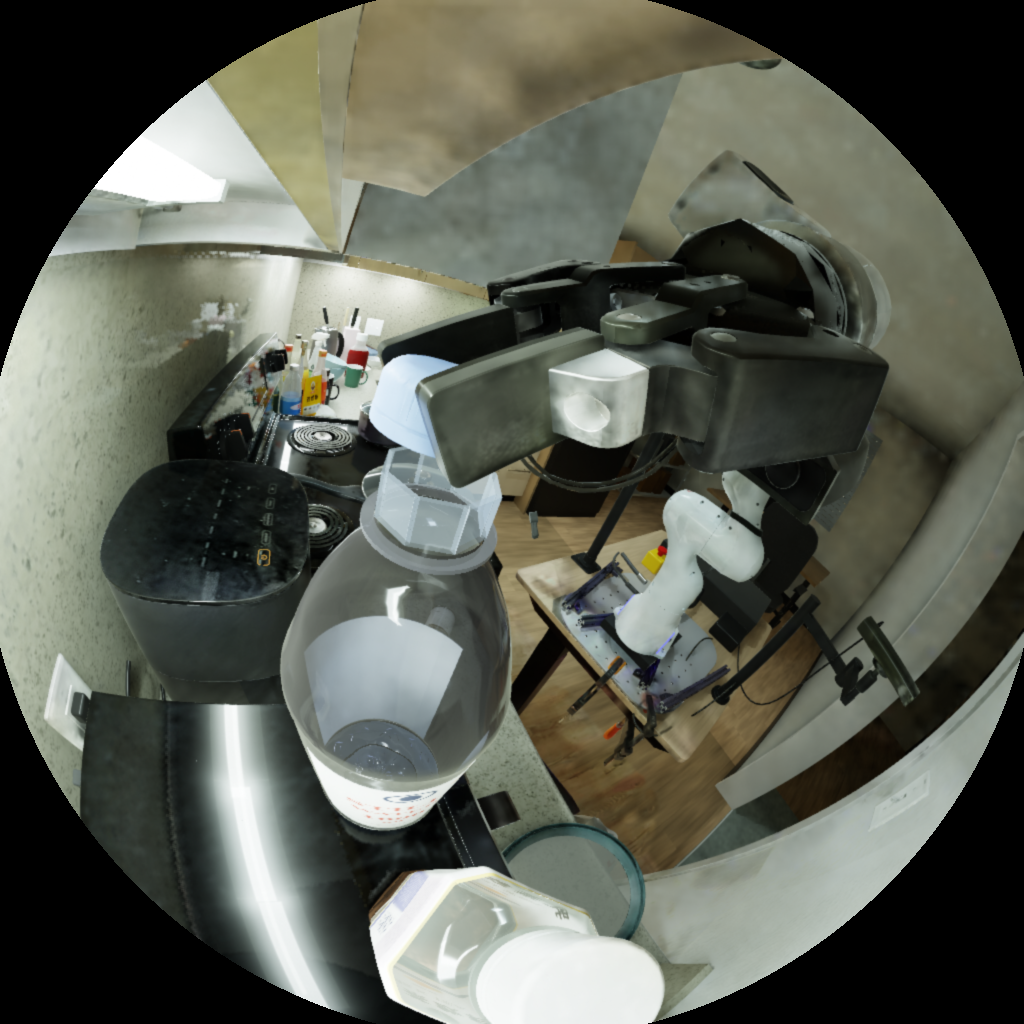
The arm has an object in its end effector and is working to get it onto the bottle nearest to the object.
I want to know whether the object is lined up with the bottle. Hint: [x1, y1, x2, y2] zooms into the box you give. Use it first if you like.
[310, 340, 520, 550]
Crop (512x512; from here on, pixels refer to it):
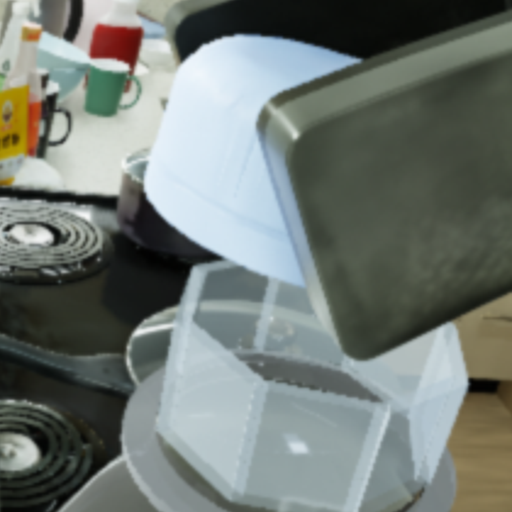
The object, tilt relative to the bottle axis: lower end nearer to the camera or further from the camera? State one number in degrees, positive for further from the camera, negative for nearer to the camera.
-2
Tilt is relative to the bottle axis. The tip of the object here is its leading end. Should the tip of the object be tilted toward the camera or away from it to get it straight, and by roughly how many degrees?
Away from the camera, 2°
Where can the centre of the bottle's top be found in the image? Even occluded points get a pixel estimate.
(324,321)
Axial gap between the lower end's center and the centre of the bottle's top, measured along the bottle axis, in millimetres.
3.3 mm
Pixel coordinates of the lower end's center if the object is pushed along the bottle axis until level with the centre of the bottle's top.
(295,251)
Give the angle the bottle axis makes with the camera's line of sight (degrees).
63°
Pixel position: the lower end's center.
(303,221)
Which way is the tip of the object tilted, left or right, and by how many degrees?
Left, 4 degrees
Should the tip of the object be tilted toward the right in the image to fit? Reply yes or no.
yes
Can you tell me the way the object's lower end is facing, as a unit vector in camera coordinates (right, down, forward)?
[-0.39, 0.80, 0.45]
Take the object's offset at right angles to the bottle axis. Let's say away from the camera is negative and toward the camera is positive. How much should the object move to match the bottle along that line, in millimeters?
+13.2 mm
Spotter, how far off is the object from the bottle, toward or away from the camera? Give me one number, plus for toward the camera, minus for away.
-13.2 mm
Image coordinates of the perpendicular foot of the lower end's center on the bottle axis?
(333,288)
